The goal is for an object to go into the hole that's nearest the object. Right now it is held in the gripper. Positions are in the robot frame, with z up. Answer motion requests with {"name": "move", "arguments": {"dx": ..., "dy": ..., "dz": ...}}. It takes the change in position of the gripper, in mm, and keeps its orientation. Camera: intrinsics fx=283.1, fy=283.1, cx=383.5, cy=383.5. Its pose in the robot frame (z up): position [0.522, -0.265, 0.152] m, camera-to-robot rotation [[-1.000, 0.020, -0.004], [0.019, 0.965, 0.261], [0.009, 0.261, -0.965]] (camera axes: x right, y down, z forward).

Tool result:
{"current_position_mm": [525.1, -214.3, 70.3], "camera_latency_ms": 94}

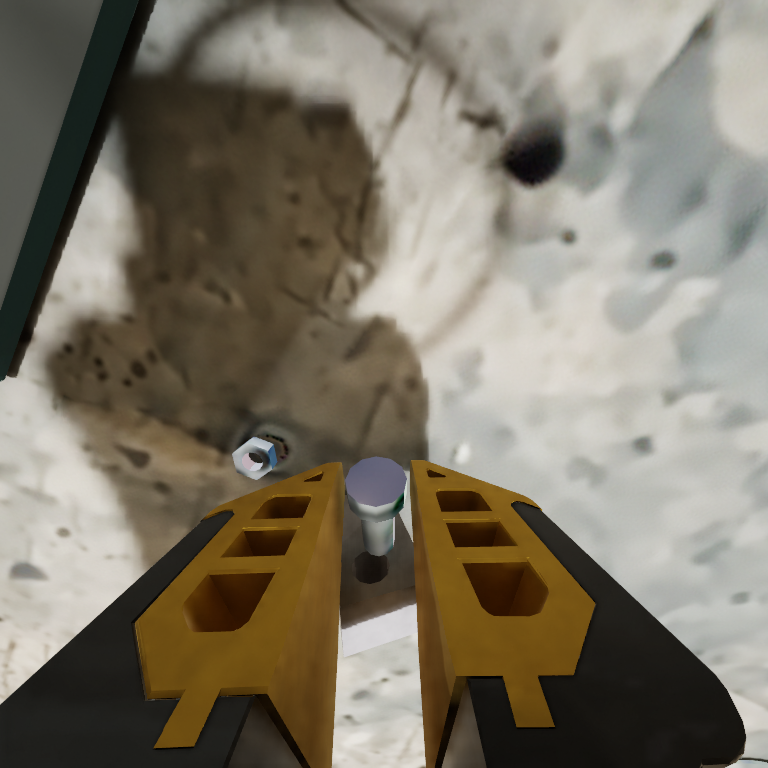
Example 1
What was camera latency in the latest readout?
94 ms
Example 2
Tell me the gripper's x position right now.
525.1
